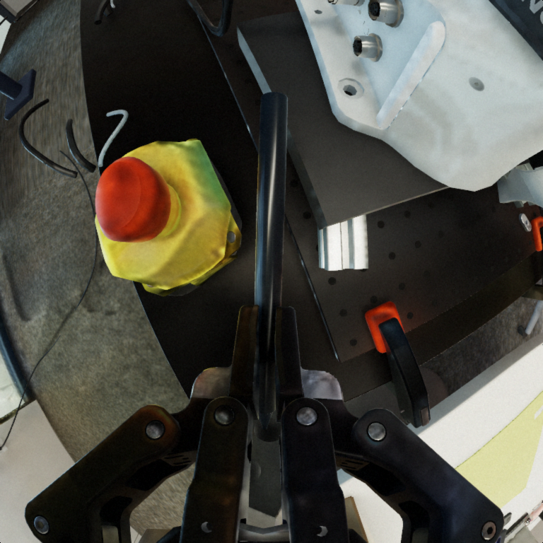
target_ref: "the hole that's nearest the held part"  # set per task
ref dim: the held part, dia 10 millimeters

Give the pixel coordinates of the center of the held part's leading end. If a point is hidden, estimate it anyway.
(264,428)

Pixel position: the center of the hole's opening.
(269,429)

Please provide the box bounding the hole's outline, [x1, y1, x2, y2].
[253, 417, 284, 441]

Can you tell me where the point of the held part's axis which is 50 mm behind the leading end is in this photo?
(266,339)

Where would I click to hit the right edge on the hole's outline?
(284,429)

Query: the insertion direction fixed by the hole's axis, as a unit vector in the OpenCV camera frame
[-0.02, 0.93, 0.36]

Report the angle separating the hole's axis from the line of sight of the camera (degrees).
34.8°

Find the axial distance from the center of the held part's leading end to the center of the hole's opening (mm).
3.1 mm

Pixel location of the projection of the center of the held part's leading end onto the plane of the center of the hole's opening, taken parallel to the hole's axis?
(264,432)

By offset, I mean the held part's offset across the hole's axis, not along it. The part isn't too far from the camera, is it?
No, it isn't.

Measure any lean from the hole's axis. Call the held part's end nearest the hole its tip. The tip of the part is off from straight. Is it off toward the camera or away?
toward

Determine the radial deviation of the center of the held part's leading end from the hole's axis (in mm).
3.0 mm

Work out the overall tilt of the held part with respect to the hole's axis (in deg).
9.6°
